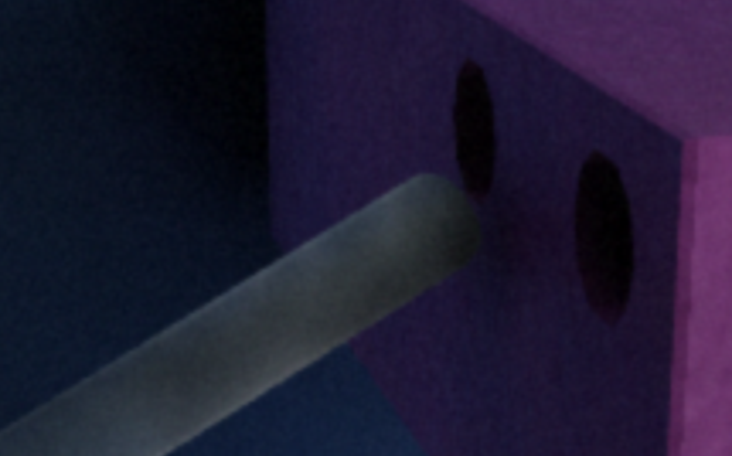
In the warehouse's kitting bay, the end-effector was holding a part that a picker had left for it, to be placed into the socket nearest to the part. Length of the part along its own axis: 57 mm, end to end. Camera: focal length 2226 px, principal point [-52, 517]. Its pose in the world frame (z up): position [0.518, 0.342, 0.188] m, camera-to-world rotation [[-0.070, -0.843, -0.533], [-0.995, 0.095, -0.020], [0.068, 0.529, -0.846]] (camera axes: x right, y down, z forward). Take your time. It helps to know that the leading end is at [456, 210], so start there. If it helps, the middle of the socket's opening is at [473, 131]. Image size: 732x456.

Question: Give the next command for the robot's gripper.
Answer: Swing the part's back end 24° up in the image and 13° away from the camera, pivoting on its leading end. Move the part 4.5 mm up in the image and 2.0 mm away from the camera. Then guide it straight in.
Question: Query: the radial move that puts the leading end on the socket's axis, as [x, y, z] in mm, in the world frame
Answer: [3.3, 0.0, -3.7]
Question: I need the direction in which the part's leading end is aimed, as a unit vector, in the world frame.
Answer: [0.28, -0.89, -0.35]
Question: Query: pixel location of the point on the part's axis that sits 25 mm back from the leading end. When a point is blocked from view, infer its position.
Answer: [100, 424]
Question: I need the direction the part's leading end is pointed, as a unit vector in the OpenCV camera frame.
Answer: [0.85, -0.51, 0.17]
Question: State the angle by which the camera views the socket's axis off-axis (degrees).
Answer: 75°
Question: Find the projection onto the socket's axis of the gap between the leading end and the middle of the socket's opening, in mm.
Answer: 1.8 mm
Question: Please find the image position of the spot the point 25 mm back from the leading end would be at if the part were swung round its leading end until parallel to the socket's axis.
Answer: [31, 250]
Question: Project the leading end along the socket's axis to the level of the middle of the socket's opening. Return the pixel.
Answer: [487, 208]
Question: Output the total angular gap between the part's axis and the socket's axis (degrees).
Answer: 27°
